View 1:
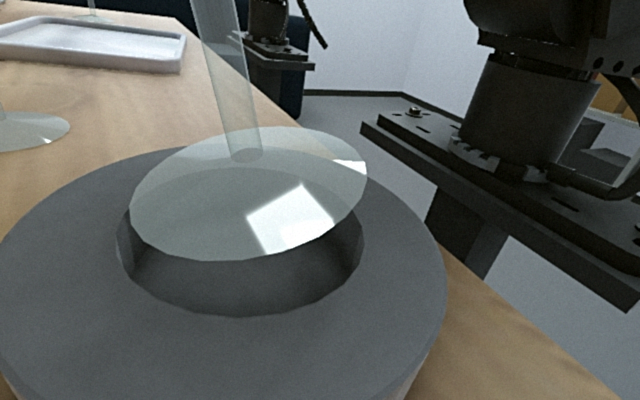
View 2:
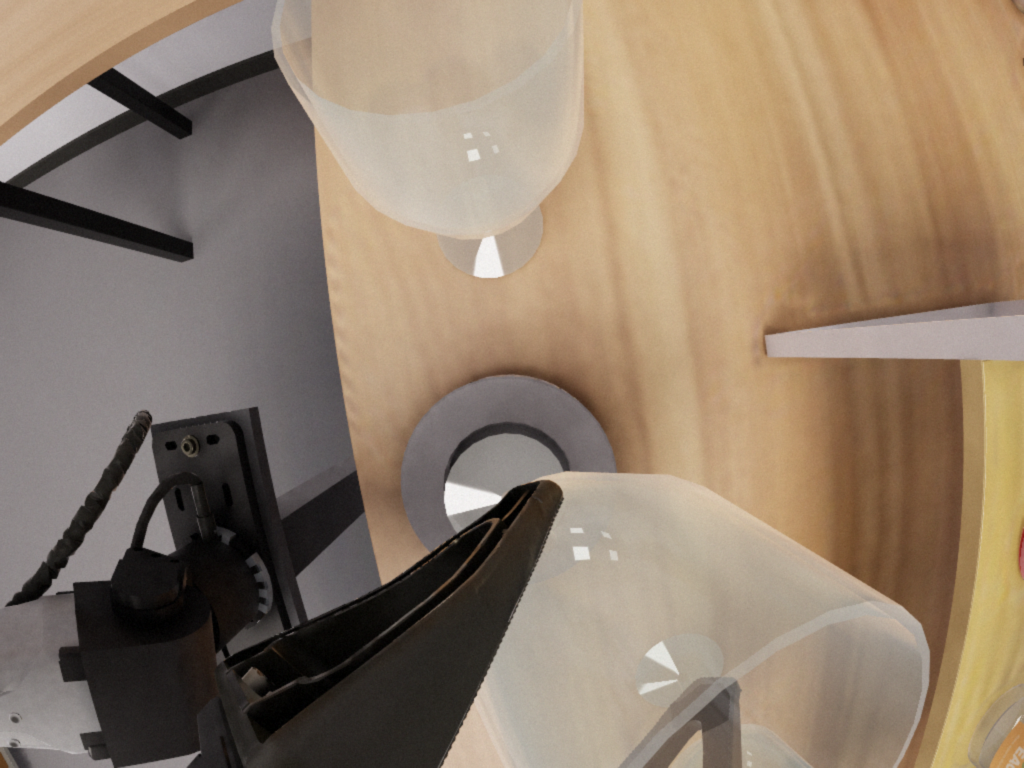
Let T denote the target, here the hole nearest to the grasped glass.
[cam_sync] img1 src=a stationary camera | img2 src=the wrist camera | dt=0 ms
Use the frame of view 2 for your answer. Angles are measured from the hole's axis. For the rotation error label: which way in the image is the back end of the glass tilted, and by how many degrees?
Right, 13.3°
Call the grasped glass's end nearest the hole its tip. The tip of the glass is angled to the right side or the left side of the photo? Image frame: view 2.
It is angled to the left side.
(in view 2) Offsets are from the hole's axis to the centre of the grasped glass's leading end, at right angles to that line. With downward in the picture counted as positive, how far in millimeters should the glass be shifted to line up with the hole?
-1 mm
